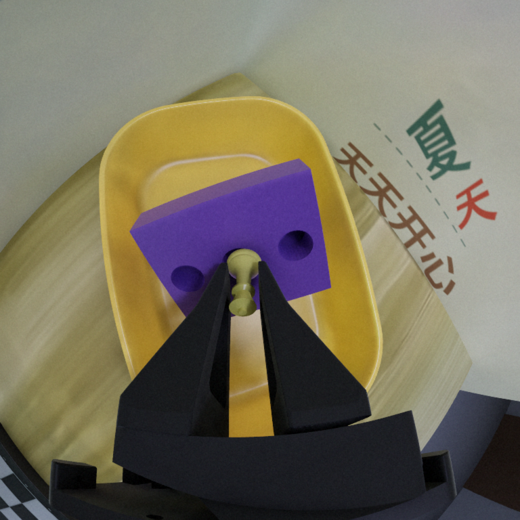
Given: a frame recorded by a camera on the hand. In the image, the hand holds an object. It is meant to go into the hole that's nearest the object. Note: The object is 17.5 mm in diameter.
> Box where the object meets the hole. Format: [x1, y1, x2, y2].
[180, 230, 300, 350]
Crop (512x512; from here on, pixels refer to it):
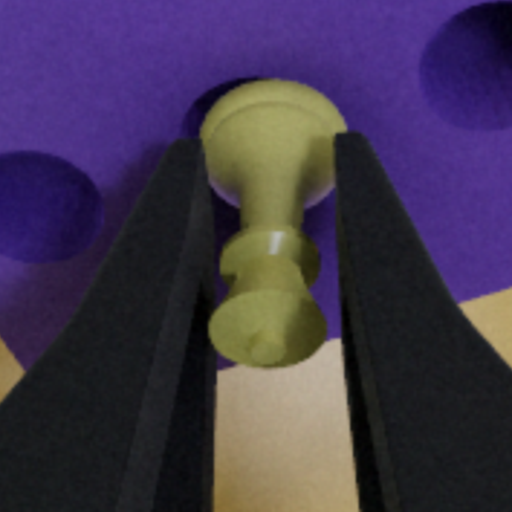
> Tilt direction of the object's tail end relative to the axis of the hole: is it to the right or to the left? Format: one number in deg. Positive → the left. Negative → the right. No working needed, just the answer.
3
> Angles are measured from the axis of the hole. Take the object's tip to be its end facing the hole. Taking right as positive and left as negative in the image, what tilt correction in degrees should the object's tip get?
-3°
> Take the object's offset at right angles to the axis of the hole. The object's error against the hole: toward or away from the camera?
Toward
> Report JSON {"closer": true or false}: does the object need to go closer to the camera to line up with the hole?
{"closer": false}
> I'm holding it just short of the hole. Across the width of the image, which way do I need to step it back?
To the left.
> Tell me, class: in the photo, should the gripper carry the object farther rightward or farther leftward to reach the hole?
It should carry it farther leftward.
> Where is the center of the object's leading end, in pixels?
[273, 138]
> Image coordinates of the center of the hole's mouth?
[255, 141]
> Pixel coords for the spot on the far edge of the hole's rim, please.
[261, 200]
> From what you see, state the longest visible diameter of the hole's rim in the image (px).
153
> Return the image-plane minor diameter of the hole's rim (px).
123
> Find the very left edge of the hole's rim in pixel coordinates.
[178, 148]
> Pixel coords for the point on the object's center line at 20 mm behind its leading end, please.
[274, 253]
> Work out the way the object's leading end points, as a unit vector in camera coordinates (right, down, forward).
[-0.05, -0.59, 0.81]
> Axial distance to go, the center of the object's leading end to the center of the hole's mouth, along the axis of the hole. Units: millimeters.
1.9 mm
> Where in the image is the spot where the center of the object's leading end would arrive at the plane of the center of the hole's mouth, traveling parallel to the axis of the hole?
[273, 128]
